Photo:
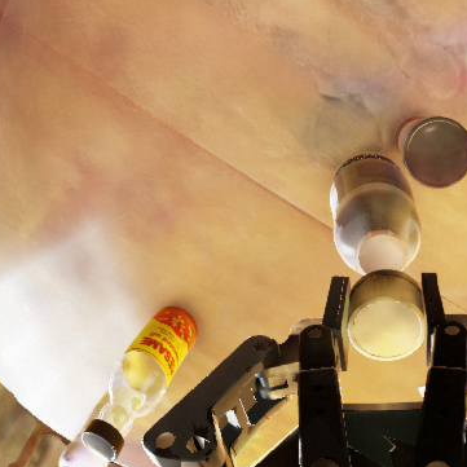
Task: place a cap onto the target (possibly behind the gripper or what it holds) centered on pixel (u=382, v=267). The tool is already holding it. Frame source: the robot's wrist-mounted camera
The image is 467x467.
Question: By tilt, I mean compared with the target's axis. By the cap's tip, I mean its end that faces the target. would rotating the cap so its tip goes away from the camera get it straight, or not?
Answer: yes
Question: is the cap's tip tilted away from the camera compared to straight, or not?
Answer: no
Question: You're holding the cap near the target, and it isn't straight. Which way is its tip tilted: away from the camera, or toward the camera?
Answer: toward
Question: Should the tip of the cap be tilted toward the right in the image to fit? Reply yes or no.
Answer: no
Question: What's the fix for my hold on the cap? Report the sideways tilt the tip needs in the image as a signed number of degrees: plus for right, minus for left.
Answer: -3°
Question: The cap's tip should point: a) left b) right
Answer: a
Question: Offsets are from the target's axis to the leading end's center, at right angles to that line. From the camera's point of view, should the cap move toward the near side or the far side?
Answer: Toward the near side.
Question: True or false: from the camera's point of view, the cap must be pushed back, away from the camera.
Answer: False
